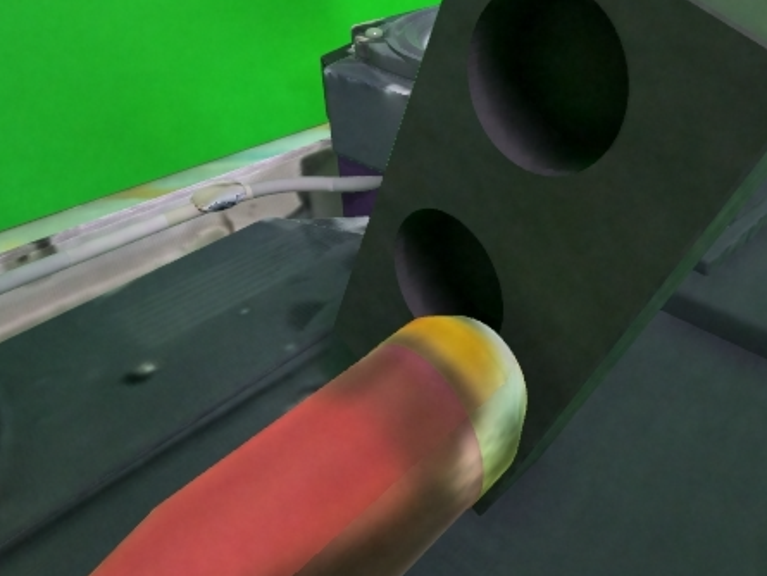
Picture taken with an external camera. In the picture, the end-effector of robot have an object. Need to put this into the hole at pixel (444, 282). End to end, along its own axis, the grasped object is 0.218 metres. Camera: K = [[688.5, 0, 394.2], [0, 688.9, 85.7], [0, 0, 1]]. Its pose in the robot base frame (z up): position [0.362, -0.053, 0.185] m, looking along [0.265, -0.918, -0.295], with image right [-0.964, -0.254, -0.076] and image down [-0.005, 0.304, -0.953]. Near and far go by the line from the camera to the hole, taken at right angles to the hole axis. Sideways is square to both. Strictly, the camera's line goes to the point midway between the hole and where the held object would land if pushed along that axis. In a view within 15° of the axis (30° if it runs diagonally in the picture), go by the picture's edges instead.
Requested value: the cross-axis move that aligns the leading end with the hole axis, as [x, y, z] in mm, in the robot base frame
[15.0, -9.7, 6.0]

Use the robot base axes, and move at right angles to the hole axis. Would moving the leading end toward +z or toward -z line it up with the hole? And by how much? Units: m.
+z, 0.0060 m

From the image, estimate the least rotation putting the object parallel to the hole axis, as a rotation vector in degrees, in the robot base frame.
[1, 0, -1]

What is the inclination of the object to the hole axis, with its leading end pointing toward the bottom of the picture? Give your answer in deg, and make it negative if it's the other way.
-1

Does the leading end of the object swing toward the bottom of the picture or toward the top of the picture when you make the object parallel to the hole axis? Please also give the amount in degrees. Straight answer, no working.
down, 1°

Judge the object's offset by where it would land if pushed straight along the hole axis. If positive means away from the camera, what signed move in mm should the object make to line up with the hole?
+7.9 mm

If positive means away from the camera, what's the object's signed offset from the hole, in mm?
-7.9 mm

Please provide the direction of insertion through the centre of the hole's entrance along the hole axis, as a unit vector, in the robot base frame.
[-0.54, -0.84, 0.00]

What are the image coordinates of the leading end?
[481, 371]

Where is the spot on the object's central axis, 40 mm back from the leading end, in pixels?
[301, 518]

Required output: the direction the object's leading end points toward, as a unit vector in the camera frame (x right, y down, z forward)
[0.73, -0.27, 0.63]

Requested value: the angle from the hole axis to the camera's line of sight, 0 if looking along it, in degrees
54°

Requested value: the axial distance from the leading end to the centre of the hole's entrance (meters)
0.0094 m

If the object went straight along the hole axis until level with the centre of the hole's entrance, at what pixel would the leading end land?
[514, 345]

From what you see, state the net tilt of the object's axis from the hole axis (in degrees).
1°
